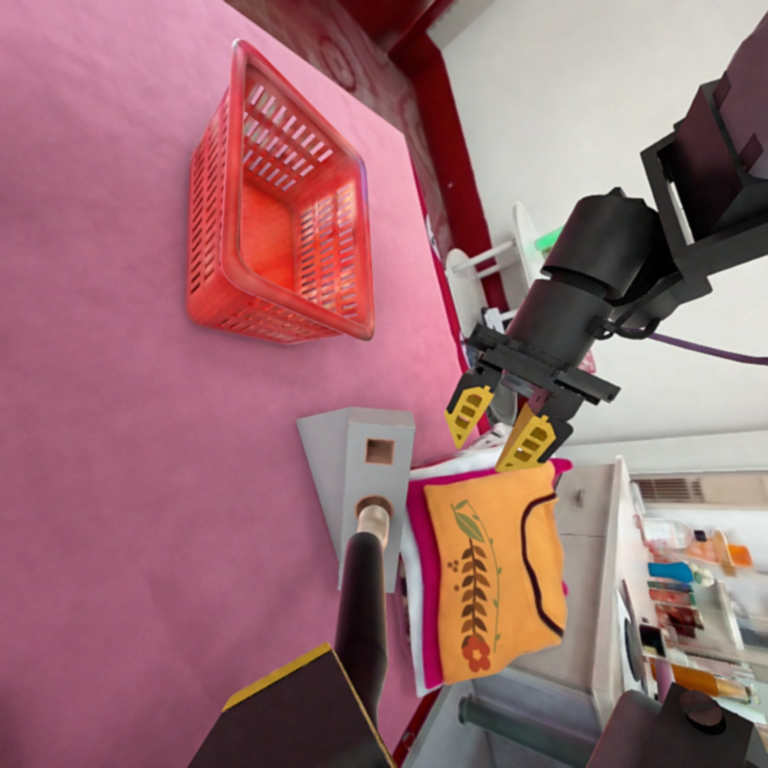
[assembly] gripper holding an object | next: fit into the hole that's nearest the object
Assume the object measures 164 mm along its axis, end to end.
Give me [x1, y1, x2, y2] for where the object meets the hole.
[270, 420, 450, 600]
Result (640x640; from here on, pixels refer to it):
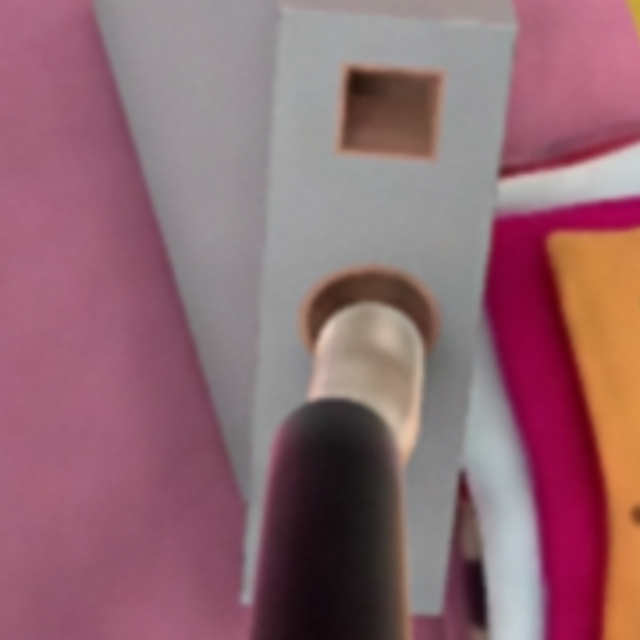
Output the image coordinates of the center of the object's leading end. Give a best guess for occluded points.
(369,349)
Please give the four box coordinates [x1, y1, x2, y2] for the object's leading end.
[317, 300, 421, 397]
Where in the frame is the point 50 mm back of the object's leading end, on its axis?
(367,487)
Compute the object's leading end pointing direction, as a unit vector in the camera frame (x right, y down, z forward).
[-0.02, -0.10, 1.00]
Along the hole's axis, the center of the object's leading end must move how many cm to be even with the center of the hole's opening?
0.83 cm
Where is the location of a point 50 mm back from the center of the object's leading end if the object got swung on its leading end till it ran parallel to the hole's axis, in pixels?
(364,538)
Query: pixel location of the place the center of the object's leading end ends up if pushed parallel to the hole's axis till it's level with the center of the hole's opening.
(370,324)
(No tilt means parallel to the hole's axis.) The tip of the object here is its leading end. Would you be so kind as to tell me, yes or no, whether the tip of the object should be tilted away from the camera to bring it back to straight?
No
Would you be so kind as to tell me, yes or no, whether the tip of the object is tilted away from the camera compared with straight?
Yes
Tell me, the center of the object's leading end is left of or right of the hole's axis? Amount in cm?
right, 0.01 cm
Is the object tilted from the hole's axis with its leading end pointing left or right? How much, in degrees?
0°
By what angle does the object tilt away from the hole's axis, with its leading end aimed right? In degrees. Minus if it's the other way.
0
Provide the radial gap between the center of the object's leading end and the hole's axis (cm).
0.03 cm
